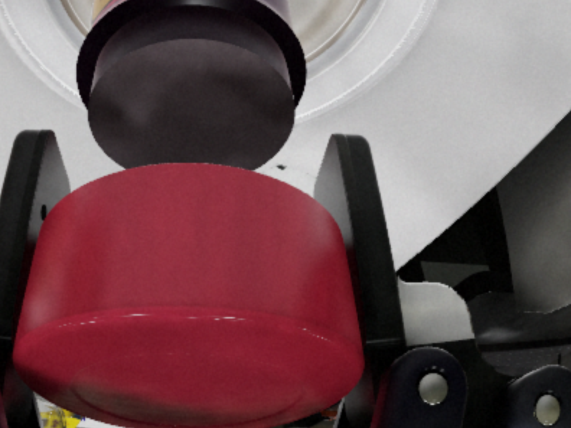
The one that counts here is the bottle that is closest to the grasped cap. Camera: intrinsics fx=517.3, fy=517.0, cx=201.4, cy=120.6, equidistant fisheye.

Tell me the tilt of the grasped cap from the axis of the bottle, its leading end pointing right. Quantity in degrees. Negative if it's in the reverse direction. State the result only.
1

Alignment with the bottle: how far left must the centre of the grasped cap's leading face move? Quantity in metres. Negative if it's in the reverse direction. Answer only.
-0.0003
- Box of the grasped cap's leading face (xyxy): [38, 160, 344, 333]
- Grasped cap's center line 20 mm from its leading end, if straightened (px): (191, 387)
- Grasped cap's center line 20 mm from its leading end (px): (187, 383)
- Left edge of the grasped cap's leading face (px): (42, 261)

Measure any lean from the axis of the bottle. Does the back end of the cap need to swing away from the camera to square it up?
Yes

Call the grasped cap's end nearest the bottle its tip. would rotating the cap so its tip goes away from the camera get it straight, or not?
no
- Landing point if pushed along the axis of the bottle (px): (189, 122)
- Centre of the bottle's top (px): (191, 122)
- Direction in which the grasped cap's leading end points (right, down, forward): [0.01, -0.65, 0.76]
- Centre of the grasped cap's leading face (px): (190, 268)
